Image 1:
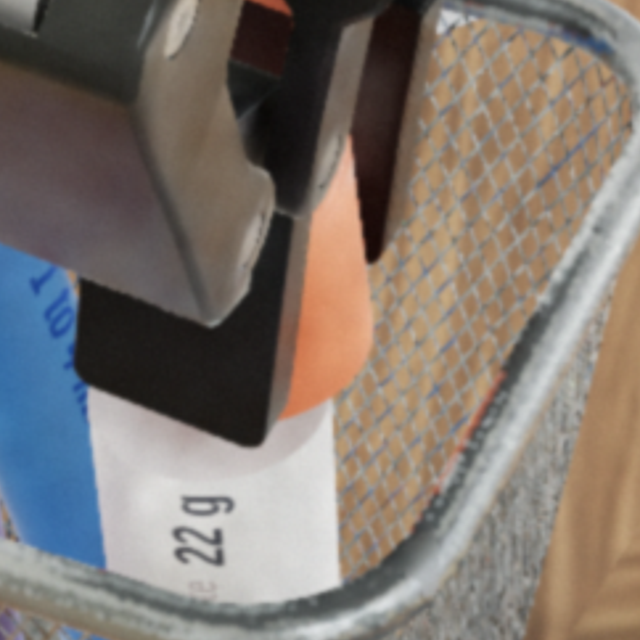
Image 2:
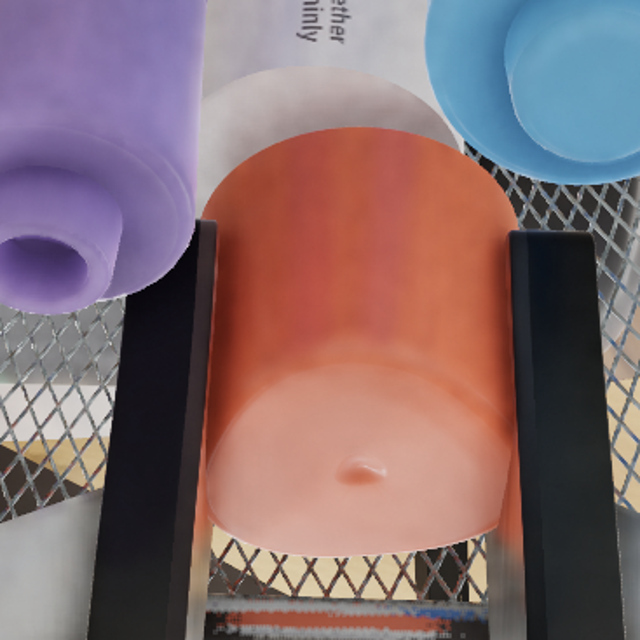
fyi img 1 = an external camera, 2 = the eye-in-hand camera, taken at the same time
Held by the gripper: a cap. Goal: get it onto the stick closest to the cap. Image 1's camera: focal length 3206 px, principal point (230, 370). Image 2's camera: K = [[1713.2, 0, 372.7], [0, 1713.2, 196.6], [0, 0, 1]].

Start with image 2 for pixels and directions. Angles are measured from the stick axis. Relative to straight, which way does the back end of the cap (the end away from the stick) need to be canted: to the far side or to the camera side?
Far side

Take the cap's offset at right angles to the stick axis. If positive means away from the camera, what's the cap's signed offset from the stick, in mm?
+2.5 mm

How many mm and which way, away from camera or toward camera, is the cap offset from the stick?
2.5 mm away from the camera.

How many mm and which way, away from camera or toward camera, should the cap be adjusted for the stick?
2.5 mm toward the camera.

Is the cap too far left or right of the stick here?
right

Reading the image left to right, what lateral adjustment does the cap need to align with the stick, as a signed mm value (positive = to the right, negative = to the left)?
-3.9 mm

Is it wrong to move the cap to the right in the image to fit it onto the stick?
Yes
